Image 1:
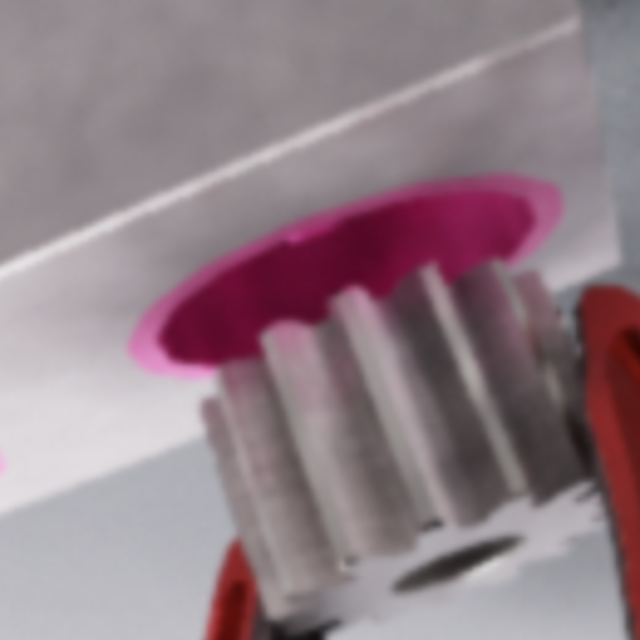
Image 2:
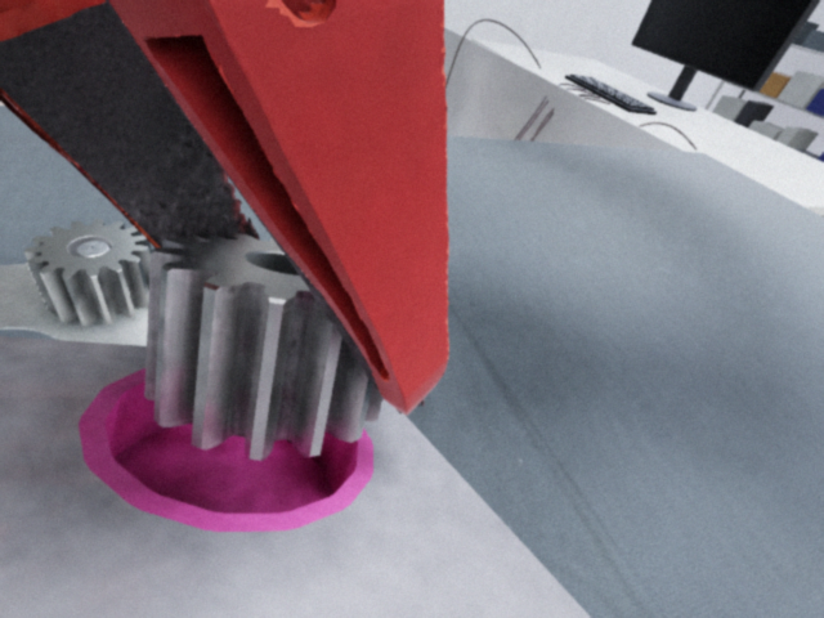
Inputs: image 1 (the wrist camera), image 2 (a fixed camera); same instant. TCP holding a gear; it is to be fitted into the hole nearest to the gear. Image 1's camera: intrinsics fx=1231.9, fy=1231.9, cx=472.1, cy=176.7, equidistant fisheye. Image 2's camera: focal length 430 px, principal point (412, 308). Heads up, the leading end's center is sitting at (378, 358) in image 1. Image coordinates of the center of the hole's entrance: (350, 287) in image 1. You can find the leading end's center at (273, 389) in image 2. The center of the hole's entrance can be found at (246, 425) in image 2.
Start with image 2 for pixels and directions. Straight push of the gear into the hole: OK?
No. Tilt the gear's rear end 8 deg right, pivoting on its leading end. Move the gear 2.8 mm left. Then push it straight in.
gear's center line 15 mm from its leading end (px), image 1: (424, 477)
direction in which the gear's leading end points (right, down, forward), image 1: [-0.36, -0.81, 0.46]
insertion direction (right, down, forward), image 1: [-0.36, -0.87, 0.33]
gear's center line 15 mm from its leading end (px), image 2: (283, 318)
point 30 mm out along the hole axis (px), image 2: (289, 282)
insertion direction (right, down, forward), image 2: [-0.34, 0.91, 0.23]
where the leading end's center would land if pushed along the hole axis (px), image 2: (262, 425)
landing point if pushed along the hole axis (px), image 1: (354, 294)

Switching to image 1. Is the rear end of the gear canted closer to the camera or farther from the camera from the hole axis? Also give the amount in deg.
8 deg closer

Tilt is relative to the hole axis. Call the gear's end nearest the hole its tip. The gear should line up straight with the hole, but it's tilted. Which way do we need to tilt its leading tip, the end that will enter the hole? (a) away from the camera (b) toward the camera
b

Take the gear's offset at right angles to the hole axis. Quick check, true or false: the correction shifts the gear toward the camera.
True

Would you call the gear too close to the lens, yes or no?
No
